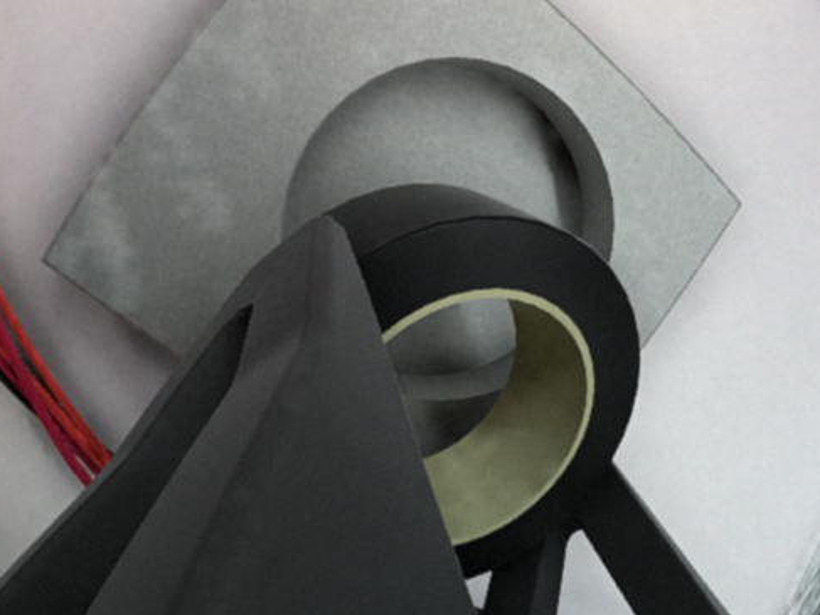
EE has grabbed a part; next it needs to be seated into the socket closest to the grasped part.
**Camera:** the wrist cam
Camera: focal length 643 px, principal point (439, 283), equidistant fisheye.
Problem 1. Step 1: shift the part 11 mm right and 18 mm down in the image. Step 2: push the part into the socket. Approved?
No. That move goes the wrong way. Swing the part's rear end 9° left and 7° up in the image, pivoting on its leading end. Shift the part 11 mm right and 18 mm up in the image. Then guide it straight in.
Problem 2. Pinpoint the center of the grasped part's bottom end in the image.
(411, 364)
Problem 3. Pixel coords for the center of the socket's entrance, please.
(460, 234)
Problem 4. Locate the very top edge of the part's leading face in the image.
(418, 182)
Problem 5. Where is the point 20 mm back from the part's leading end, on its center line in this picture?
(467, 428)
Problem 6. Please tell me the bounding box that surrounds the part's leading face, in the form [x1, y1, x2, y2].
[227, 182, 565, 511]
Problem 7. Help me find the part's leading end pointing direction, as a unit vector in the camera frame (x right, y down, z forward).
[-0.40, -0.32, 0.86]
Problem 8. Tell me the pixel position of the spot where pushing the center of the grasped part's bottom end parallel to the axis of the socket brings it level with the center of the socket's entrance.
(396, 340)
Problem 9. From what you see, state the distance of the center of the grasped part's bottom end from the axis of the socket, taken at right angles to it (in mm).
22 mm
